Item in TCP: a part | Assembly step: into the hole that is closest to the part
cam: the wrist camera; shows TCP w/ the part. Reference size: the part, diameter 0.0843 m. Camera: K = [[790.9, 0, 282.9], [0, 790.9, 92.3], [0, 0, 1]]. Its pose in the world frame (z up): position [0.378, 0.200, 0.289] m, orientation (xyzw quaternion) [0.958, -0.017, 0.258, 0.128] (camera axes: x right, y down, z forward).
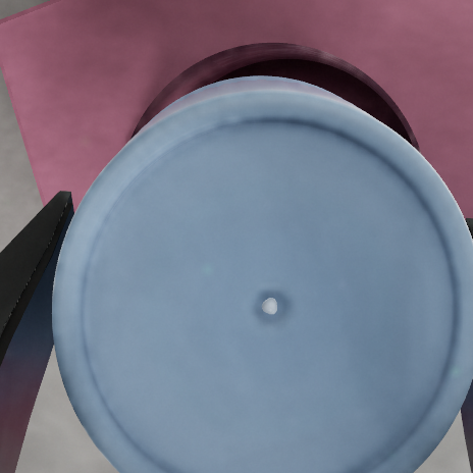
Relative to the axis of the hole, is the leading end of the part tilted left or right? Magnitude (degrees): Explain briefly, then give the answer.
Leading end at (261, 234)
50 mm back along its center line: (263, 256)
If it were straight, that would be at (223, 257)
The difference has a component of 39.0 px right
At about 4.85 px/mm, that's 39.0 / 4.85 = 8.0 mm
Its back end leans asin(8.0 / 50) = 9° that way, so its leading end points left
Answer: 9° left

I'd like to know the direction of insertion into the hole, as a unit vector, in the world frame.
[0.58, -0.33, -0.74]

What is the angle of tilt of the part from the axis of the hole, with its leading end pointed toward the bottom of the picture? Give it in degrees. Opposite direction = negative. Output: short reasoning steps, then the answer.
Leading end at (261, 234)
50 mm back along its center line: (263, 256)
If it were straight, that would be at (223, 257)
The difference has a component of 1.5 px toward the top of the picture
At about 4.99 px/mm, that's 1.5 / 4.99 = 0.3 mm
Its back end leans asin(0.3 / 50) = 0° that way
Answer: 0

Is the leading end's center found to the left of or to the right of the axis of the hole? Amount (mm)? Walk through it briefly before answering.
Leading end at (261, 234), hole at (269, 197)
Gap along the axis ≈ 7.1 mm
Pushed straight in, it lands at (265, 231)
Its miss has a component of 4.5 px left
Scale that way ≈ 3.6 px/mm
Offset = 4.5 / 3.6 = 1.2 mm
Answer: 1.2 mm left

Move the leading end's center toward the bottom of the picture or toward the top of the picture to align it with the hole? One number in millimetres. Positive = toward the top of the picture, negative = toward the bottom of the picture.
9.2

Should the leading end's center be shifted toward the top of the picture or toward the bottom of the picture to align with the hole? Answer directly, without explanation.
Up

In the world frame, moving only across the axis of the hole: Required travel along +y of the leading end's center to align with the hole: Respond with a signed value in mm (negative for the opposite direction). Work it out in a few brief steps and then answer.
Move right ≈ 1.3 mm, along [0.80, 0.07, 0.60]
Move toward the bottom of the picture ≈ -9.2 mm, along [-0.14, -0.94, 0.30]
y: 1.3 × 0.07 + -9.2 × -0.94 = 8.7 mm
Answer: 8.7

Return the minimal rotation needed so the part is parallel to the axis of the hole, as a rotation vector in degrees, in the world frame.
[-1, -9, 3]

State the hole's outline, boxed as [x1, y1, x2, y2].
[118, 43, 427, 357]

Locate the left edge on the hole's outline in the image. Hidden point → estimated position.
(118, 196)

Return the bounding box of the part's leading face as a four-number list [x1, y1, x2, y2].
[102, 77, 418, 396]

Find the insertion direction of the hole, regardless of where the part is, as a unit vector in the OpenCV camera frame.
[0.13, 0.08, 0.99]

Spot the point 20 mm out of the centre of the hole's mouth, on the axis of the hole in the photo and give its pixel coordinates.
(258, 201)

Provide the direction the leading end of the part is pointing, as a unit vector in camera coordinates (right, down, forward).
[-0.04, 0.09, 1.00]

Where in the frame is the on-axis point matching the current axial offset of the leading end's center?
(266, 199)
